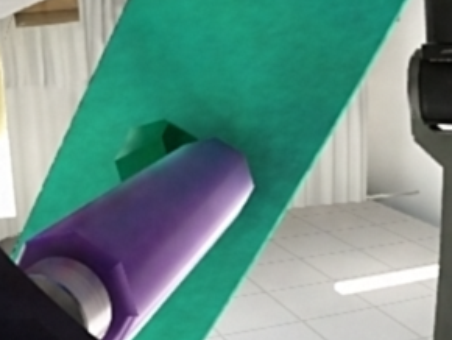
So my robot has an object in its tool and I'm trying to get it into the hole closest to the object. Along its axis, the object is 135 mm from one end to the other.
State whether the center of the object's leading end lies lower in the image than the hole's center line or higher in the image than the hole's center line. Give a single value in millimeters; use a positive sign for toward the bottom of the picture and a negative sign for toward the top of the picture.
+1

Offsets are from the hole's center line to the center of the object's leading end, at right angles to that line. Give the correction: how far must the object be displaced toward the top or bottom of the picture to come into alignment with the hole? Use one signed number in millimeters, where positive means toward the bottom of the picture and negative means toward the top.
-1 mm
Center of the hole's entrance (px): [160, 167]
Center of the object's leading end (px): [212, 178]
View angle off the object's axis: 19.3°
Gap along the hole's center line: 3 mm
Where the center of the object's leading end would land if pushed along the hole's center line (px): [215, 175]
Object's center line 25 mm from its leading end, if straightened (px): [181, 205]
